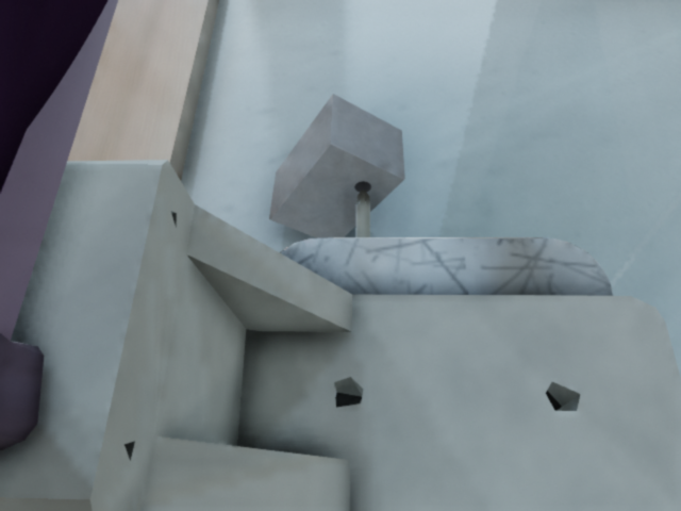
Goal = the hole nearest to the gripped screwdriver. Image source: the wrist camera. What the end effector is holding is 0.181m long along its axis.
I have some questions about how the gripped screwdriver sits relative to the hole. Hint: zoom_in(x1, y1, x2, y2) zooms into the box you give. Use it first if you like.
zoom_in(300, 140, 410, 250)
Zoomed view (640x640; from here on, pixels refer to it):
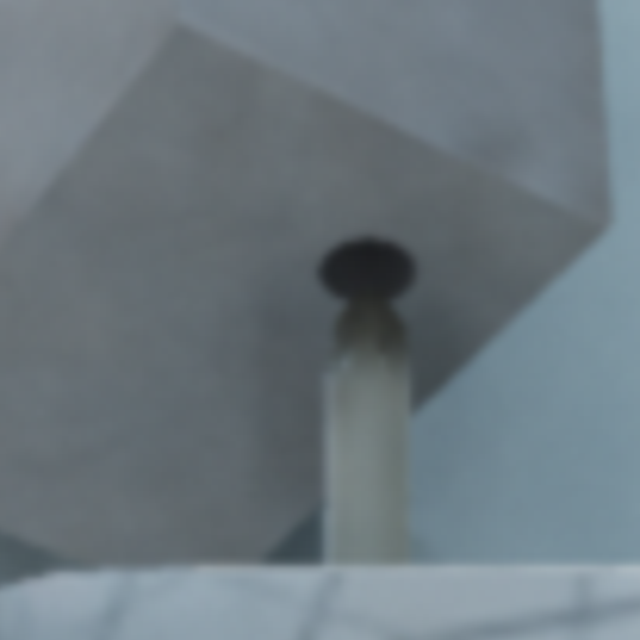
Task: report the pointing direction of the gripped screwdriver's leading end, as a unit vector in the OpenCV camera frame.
[0.03, -0.90, 0.44]
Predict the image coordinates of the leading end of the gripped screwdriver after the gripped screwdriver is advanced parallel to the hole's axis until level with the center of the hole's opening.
(369, 268)
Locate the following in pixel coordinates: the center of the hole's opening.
(367, 271)
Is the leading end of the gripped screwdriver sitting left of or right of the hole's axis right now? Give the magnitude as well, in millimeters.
right, 0.1 mm
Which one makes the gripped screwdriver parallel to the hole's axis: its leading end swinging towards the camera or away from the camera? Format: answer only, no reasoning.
away
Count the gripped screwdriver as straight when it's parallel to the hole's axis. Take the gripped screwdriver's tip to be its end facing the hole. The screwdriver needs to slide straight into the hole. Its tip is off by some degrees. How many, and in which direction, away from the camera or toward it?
9 degrees, toward the camera.
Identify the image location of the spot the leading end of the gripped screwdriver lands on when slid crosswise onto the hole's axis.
(367, 296)
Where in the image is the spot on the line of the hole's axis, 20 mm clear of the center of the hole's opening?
(367, 512)
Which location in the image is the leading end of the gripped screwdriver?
(369, 293)
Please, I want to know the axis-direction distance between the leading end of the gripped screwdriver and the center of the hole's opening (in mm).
2.1 mm
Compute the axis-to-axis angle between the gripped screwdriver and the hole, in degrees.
9°
